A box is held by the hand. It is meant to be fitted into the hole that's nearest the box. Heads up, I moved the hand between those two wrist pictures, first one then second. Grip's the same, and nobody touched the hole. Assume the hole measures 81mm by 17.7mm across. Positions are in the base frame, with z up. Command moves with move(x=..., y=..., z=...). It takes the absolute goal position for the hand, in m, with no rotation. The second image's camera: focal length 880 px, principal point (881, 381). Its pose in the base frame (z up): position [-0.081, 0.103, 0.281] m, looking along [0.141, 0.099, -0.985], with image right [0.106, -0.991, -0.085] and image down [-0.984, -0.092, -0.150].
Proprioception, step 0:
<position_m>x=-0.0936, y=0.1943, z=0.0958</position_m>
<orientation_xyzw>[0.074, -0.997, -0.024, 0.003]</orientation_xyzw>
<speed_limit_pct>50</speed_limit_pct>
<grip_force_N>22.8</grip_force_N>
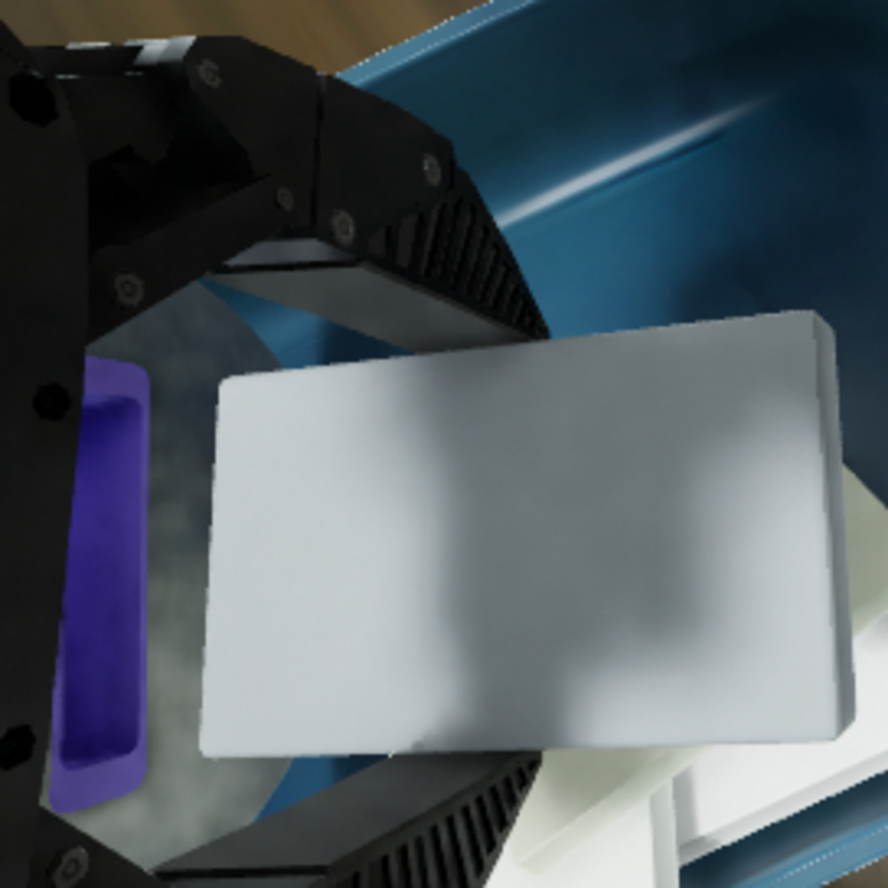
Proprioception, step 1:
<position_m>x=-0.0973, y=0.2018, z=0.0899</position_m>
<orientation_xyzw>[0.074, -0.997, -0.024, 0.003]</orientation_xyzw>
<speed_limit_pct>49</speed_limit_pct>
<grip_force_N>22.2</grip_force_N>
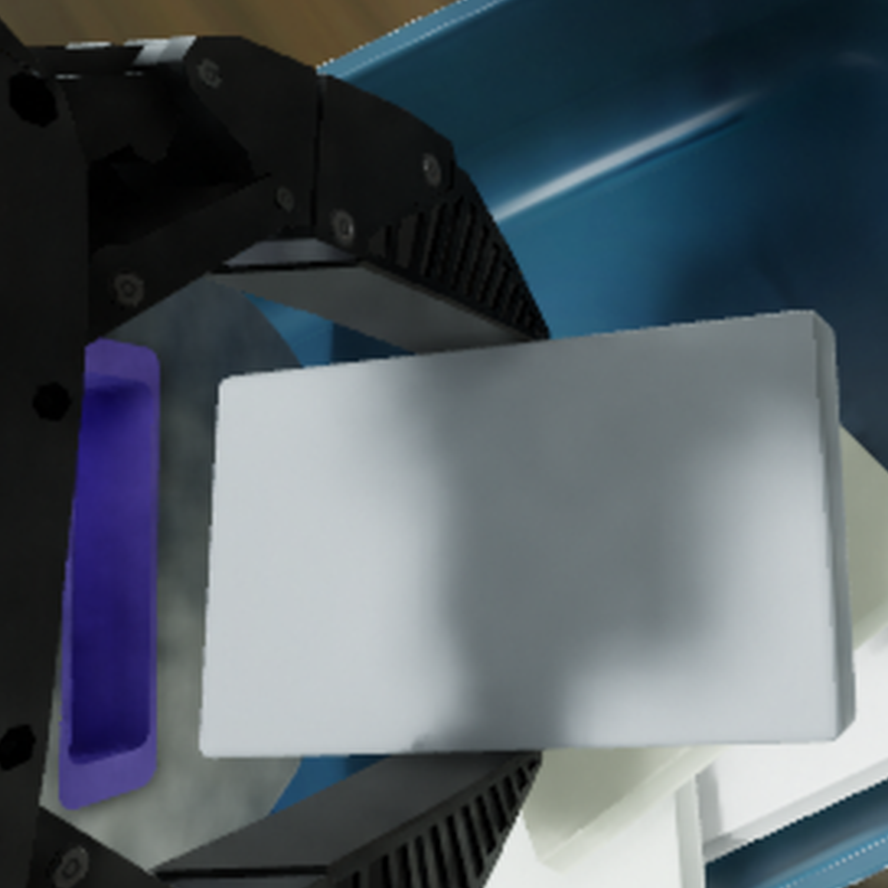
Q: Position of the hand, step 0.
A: x=-0.0936, y=0.1943, z=0.0958

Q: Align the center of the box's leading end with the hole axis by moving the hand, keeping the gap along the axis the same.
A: move(x=-0.0943, y=0.2025, z=0.0951)

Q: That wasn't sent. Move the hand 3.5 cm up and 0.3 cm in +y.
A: move(x=-0.0973, y=0.2048, z=0.1249)

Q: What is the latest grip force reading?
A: 22.2 N
